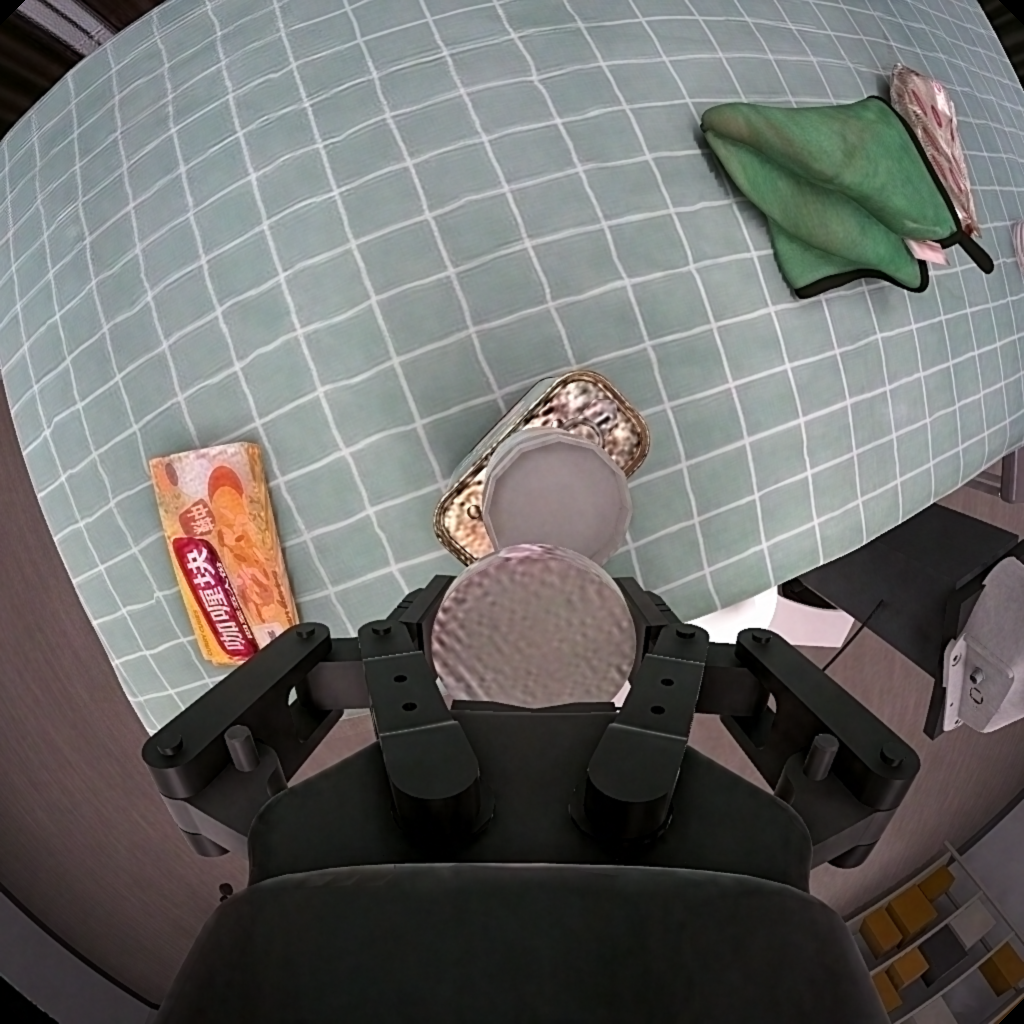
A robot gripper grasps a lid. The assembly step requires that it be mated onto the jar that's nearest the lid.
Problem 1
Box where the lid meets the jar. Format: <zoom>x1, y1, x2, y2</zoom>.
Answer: <zoom>350, 360, 780, 790</zoom>
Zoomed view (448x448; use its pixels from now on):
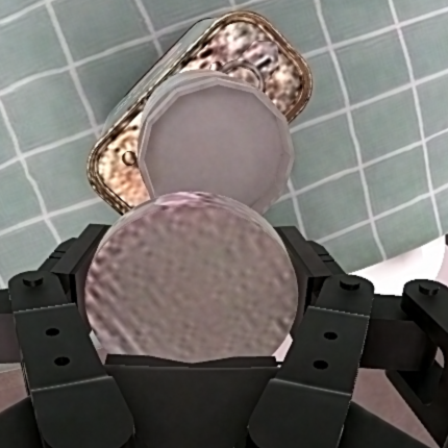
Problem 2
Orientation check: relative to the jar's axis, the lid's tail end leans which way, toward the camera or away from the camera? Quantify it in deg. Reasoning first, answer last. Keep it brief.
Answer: Leading end at (191, 286)
10 mm back along its center line: (191, 305)
If it were straight, that would be at (195, 305)
The difference has a component of 1.5 px toward the camera
At about 3.32 px/mm, that's 1.5 / 3.32 = 0.5 mm
Its tail end leans asin(0.5 / 10) = 3° that way, so its leading end points away from the camera
So: Toward, 3°
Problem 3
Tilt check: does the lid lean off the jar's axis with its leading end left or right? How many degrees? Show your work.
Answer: Leading end at (191, 286)
10 mm back along its center line: (191, 305)
If it were straight, that would be at (195, 305)
The difference has a component of 3.9 px left
At about 3.96 px/mm, that's 3.9 / 3.96 = 1.0 mm
Its tail end leans asin(1.0 / 10) = 6° that way, so its leading end points right
So: Right, 6°
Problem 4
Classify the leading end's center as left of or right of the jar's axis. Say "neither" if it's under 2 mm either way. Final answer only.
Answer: Left
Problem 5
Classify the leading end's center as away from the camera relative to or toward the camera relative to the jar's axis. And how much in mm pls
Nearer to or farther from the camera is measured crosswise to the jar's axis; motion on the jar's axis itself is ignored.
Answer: Away, 22.2 mm
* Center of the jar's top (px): (218, 159)
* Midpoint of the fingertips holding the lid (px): (191, 257)
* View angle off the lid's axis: 29°
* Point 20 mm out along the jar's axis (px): (230, 179)
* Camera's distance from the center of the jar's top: 15.6 cm
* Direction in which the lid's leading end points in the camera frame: [0.04, -0.25, 0.97]
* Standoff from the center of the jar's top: 28.6 mm
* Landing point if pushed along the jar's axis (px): (182, 242)
